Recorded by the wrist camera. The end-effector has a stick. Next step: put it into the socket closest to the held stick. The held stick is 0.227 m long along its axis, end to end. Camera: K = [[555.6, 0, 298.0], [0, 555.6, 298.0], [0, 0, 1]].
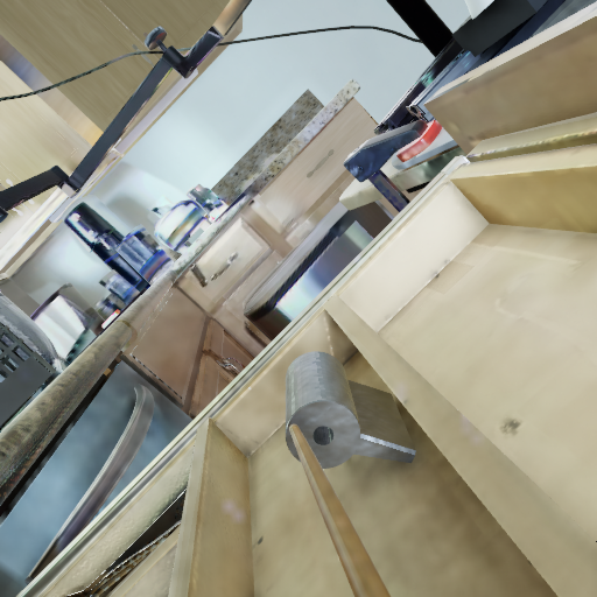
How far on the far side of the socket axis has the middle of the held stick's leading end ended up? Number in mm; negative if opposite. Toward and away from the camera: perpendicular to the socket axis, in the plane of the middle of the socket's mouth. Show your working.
Leading end at (293, 428), socket at (323, 435)
Gap along the axis ≈ 0.9 mm
Pushed straight in, it lands at (293, 427)
Its miss has a component of 11.0 px toward the camera
Scale that way ≈ 2.67 px/mm
Offset = 11.0 / 2.67 = 4.1 mm
Final answer: -4.1
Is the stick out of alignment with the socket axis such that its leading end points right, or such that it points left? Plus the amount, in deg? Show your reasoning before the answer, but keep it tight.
Leading end at (293, 428)
50 mm back along its center line: (331, 510)
If it were straight, that would be at (296, 524)
The difference has a component of 36.2 px right
At about 4.01 px/mm, that's 36.2 / 4.01 = 9.0 mm
Its back end leans asin(9.0 / 50) = 10° that way, so its leading end points left
Final answer: 10 degrees left
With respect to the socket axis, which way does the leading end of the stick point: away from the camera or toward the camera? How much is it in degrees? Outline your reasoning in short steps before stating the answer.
If it were straight, the stick would be seen about 28° from end-on
It's seen about 26° from end-on
Its back end leans 28 - 26 = 2° toward the camera, so its leading end points away from the camera
Final answer: 2 degrees away
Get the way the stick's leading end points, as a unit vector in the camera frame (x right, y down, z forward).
[-0.20, -0.19, 0.96]
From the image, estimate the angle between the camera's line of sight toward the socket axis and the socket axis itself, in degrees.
29
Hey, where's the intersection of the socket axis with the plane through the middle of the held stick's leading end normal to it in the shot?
(323, 437)
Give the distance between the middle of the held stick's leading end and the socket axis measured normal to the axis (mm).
10.6
